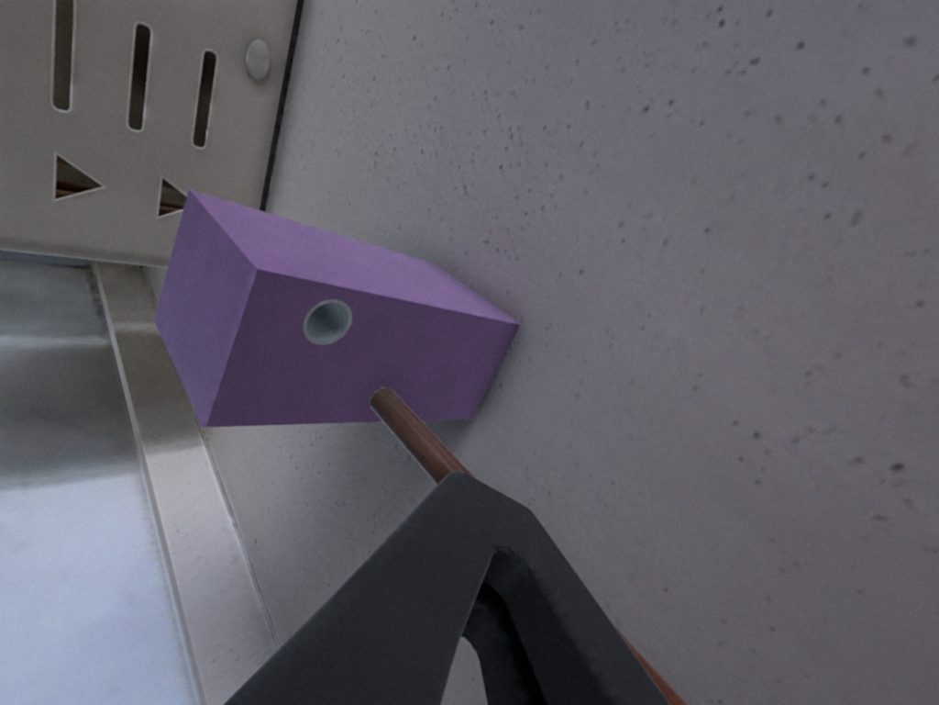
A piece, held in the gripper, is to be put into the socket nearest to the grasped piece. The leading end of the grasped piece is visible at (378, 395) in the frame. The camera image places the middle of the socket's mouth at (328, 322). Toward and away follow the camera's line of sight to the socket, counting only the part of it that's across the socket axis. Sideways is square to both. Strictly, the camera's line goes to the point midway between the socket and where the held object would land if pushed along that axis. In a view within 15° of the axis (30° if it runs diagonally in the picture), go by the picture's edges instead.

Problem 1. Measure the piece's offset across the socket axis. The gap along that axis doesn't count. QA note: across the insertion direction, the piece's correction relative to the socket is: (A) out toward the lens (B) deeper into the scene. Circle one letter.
A
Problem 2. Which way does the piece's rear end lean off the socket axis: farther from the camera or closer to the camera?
Farther
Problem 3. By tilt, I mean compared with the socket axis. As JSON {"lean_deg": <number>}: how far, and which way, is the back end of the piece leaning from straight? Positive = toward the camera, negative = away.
{"lean_deg": -14}
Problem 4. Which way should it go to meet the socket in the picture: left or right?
Right
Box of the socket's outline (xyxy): [307, 302, 348, 341]
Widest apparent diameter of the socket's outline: 45 px
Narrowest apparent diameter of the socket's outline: 35 px
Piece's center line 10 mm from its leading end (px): (414, 434)
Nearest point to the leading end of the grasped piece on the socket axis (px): (381, 380)
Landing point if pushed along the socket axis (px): (326, 335)
